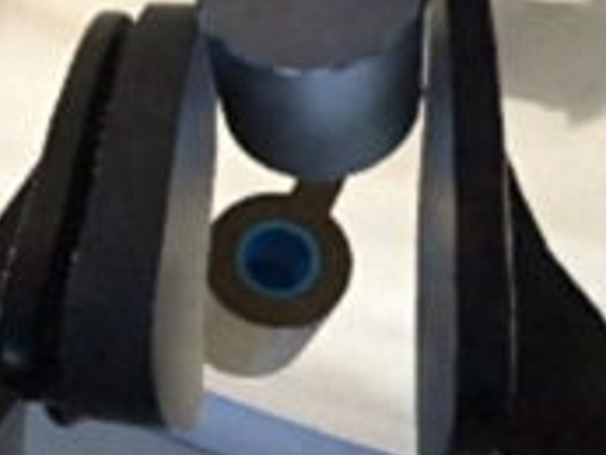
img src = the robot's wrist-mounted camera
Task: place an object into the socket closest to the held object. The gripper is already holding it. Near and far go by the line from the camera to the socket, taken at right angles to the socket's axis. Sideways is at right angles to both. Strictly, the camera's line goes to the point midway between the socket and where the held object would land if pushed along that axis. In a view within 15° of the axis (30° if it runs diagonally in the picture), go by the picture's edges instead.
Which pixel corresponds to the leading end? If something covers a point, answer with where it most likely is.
(329, 173)
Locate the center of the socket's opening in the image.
(278, 259)
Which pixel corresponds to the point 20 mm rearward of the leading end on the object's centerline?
(320, 81)
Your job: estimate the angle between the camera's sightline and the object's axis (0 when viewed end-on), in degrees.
27.5
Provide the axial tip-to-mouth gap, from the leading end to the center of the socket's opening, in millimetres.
39.4
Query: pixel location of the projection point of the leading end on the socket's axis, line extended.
(326, 161)
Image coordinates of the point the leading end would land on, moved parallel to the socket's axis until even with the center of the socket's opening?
(280, 268)
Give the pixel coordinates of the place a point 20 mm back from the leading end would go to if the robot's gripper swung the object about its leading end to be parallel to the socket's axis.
(365, 101)
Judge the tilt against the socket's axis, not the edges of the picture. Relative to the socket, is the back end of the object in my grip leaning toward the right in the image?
No
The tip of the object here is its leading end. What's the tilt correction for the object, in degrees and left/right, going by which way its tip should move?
13.9° left
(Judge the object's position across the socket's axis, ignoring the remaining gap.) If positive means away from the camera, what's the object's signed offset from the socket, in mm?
-1.2 mm
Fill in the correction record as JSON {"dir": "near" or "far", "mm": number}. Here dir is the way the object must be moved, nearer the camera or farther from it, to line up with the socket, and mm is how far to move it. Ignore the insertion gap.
{"dir": "far", "mm": 1.2}
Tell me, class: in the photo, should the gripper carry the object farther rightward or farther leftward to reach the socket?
It should carry it farther leftward.
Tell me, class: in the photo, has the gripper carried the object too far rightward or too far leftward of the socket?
It has carried it too far rightward.
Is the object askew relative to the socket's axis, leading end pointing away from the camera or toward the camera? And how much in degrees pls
0.8° toward
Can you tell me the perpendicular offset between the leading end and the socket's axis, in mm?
1.5
